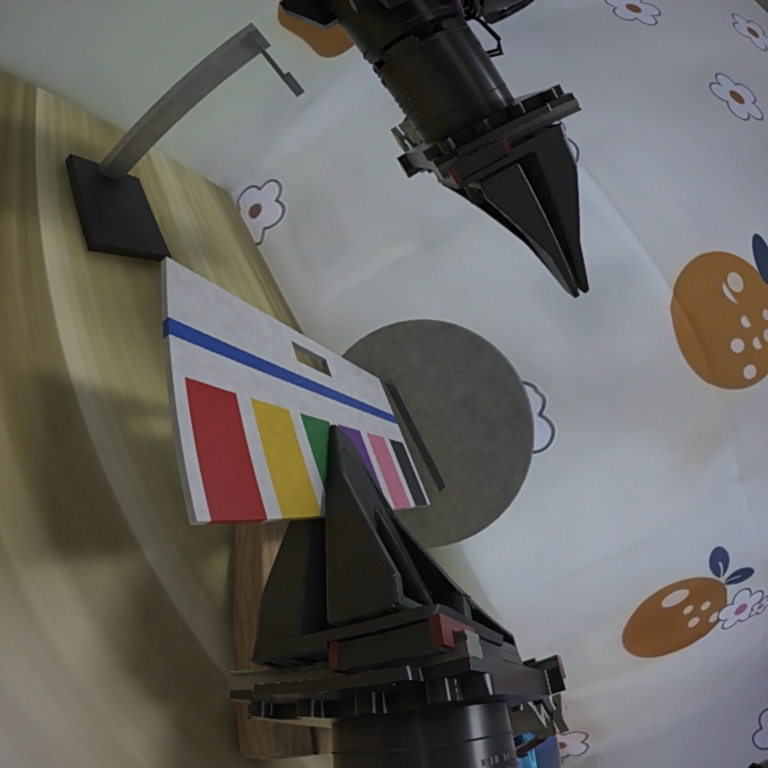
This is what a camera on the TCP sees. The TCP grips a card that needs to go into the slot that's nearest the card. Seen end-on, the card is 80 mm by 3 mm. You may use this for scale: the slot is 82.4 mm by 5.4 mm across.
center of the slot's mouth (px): [415, 434]
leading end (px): [401, 439]
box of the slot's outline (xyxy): [384, 377, 447, 492]
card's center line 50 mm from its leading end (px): [359, 427]
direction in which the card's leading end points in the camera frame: [0.42, 0.24, 0.88]
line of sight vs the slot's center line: 15.0°
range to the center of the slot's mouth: 26.0 cm
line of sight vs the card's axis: 23.4°
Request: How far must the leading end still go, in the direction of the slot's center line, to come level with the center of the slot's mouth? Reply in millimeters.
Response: Hard to tell at this size: roughly 15 to 42 mm. A closer look would settle it.
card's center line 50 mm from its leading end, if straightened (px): [368, 443]
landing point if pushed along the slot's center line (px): [417, 437]
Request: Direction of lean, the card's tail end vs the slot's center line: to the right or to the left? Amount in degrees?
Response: left, 5.6°
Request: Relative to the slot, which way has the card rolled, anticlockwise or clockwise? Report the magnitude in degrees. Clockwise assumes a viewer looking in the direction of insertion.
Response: clockwise, 1.4°
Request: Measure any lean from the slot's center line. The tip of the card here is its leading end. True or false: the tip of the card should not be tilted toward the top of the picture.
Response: False
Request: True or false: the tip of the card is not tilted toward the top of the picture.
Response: True
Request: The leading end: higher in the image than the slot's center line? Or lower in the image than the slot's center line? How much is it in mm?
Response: lower, 2.2 mm
